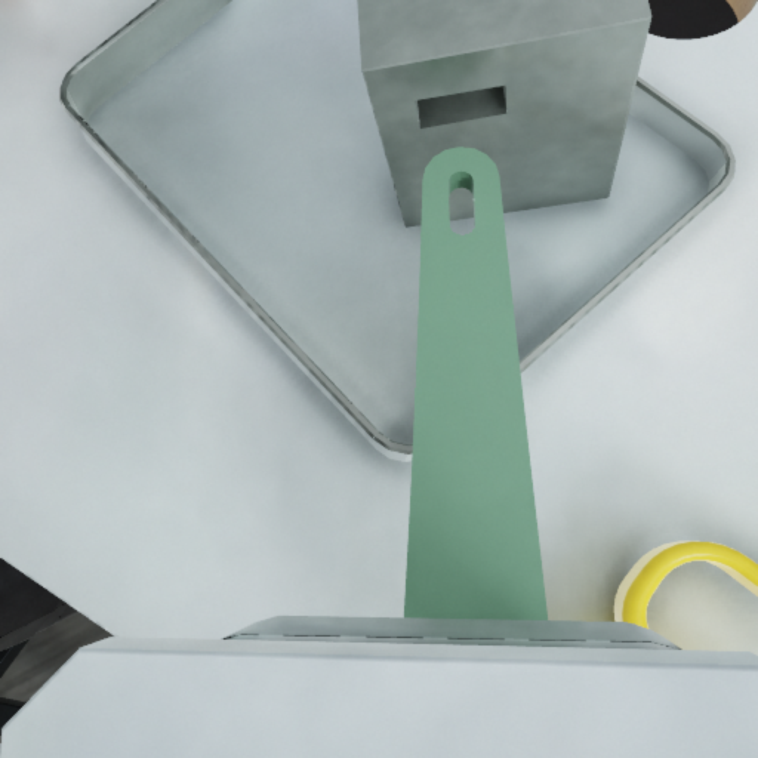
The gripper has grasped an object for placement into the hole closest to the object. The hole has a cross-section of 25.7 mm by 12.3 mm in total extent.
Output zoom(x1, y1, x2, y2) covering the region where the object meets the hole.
zoom(210, 0, 650, 440)
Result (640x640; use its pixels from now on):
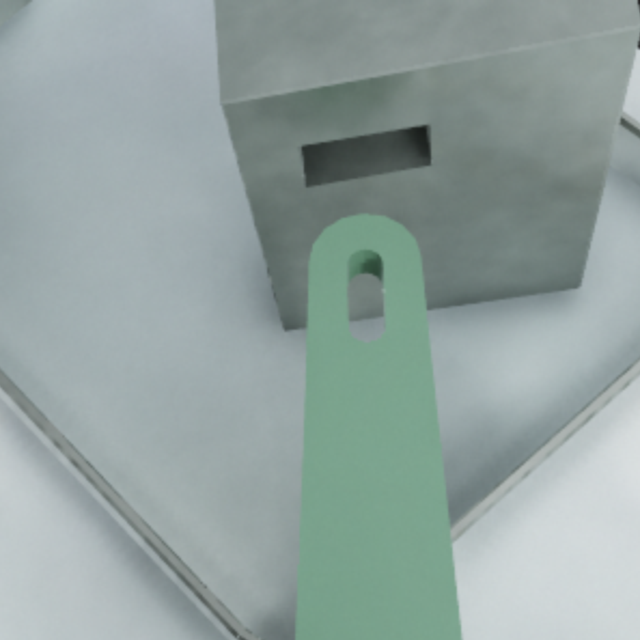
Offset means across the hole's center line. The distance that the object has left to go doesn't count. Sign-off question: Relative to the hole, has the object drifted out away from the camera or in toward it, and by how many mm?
Out away from the camera, 1.5 mm
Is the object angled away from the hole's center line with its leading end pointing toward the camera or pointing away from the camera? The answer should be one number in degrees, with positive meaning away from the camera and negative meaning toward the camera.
1
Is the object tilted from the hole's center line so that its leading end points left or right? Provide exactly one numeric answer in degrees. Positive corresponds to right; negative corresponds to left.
4
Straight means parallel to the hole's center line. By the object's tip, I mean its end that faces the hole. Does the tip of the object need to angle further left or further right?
Further left
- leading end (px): [363, 226]
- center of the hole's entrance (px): [365, 156]
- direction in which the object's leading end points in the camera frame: [0.01, -0.94, 0.33]
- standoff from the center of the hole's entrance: 15.1 mm
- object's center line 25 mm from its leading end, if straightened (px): [375, 338]
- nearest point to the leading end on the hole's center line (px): [373, 220]
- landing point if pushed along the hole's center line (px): [356, 163]
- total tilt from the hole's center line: 4°
